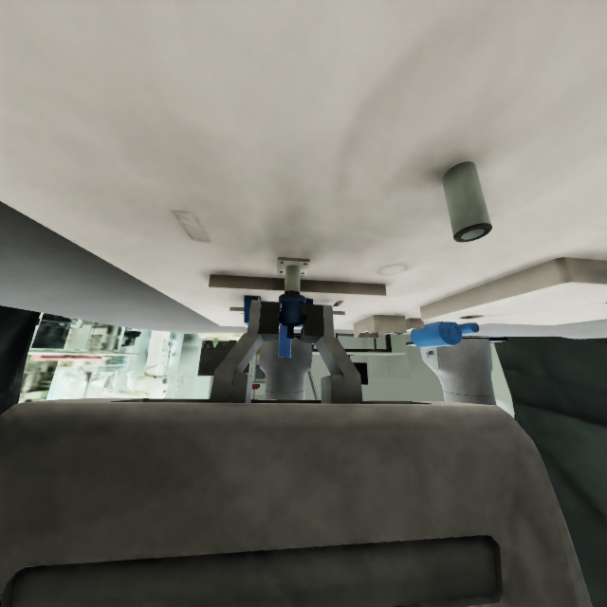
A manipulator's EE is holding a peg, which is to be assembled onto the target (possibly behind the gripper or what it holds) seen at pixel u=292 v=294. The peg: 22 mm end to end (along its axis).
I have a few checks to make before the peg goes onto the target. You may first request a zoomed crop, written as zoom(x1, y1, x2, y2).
zoom(240, 260, 340, 360)
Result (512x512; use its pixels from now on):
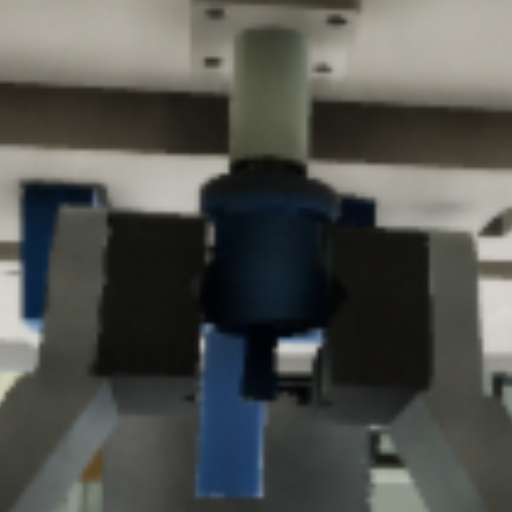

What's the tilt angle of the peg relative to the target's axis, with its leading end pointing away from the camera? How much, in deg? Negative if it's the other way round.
-2

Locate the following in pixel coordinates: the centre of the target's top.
(268, 174)

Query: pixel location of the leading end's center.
(269, 189)

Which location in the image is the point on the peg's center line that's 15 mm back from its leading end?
(262, 331)

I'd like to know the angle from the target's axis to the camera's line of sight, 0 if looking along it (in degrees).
72

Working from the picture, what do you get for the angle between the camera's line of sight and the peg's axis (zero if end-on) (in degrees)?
75

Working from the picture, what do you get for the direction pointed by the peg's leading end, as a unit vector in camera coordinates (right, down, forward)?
[0.04, -0.97, 0.23]

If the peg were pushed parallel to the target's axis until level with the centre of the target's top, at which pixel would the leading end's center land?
(269, 175)

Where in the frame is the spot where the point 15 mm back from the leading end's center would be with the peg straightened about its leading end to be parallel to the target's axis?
(265, 330)

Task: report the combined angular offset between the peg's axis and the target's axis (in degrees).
2
